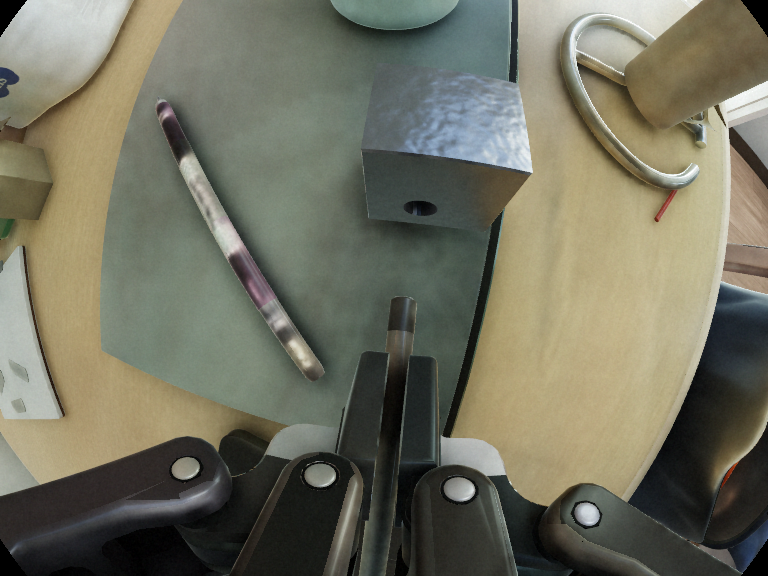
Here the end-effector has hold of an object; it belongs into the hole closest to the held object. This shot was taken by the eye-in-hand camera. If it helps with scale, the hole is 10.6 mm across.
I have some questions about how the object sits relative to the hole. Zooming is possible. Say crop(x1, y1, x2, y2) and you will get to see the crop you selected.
crop(240, 150, 560, 470)
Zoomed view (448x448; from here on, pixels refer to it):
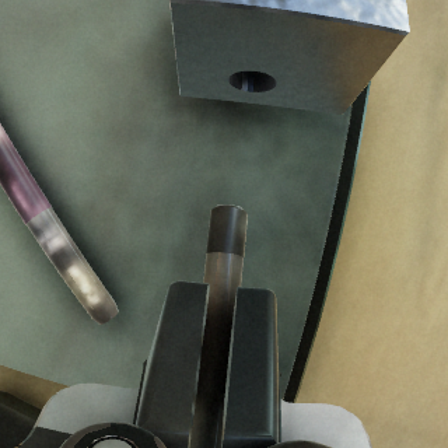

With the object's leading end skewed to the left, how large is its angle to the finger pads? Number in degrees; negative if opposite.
0

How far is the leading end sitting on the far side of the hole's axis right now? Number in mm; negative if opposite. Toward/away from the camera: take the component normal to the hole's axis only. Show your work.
Leading end at (229, 208), hole at (252, 82)
Gap along the axis ≈ 27.5 mm
Pushed straight in, it lands at (240, 89)
Its miss has a component of 8.0 px further from the camera
Scale that way ≈ 1.9 px/mm
Offset = 8.0 / 1.9 = 4.2 mm
So: 4.2

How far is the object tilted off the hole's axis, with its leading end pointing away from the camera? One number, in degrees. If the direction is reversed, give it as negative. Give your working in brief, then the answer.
Leading end at (229, 208)
30 mm back along its center line: (214, 352)
If it were straight, that would be at (214, 350)
The difference has a component of 3.1 px nearer to the camera
At about 0.79 px/mm, that's 3.1 / 0.79 = 3.9 mm
Its tail end leans asin(3.9 / 30) = 7° that way, so its leading end points further from the camera
So: 7

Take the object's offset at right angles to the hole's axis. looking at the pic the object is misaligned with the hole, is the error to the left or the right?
to the left

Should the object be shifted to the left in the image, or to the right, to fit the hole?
It should be shifted to the right.

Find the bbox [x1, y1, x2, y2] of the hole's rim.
[228, 70, 276, 92]

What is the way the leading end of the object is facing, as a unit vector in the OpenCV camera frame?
[0.11, -0.94, 0.32]

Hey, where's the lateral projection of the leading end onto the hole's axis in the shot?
(242, 206)
